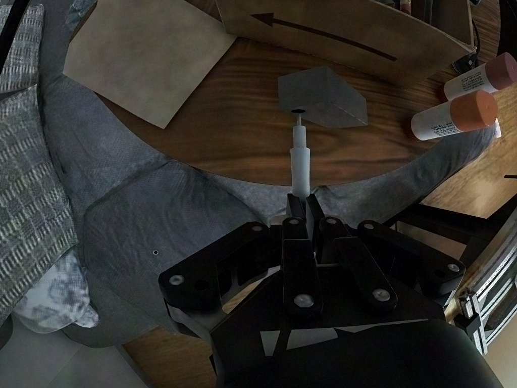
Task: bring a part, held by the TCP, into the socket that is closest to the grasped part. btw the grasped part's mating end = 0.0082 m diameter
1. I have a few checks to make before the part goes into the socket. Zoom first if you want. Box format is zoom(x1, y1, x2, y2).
zoom(240, 90, 340, 190)
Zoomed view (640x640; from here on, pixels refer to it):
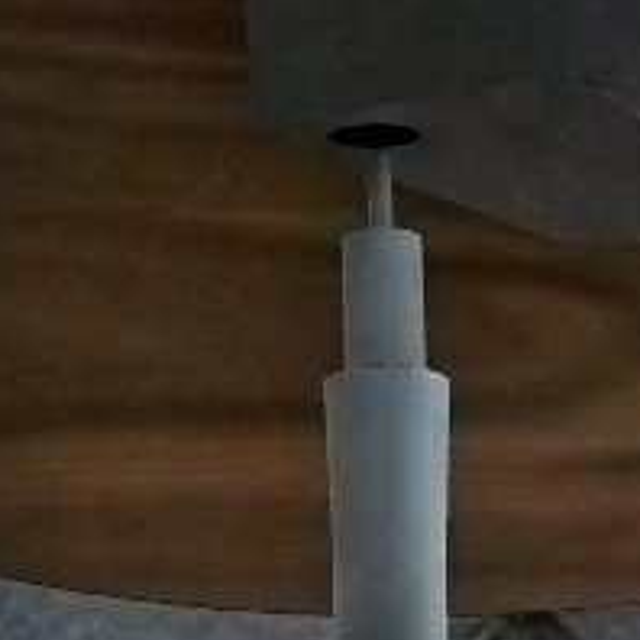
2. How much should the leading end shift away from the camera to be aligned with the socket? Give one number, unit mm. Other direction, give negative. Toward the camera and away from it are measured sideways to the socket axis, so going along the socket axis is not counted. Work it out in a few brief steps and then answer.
Leading end at [378, 149], socket at [373, 136]
Gap along the axis ≈ 1.0 mm
Pushed straight in, it lands at [377, 140]
Its miss has a component of 4.3 px further from the camera
Scale that way ≈ 2.39 px/mm
Offset = 4.3 / 2.39 = 1.8 mm
So: -1.8
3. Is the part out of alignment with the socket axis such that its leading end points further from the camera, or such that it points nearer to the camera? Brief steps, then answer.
If it were straight, the part would be seen about 76° from end-on
It's seen about 70° from end-on
Its back end leans 76 - 70 = 6° nearer to the camera, so its leading end points further from the camera
So: Further
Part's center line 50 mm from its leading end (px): [389, 621]
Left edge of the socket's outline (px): [326, 137]
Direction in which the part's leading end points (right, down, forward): [0.00, -1.00, 0.05]
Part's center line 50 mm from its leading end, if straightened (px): [388, 622]
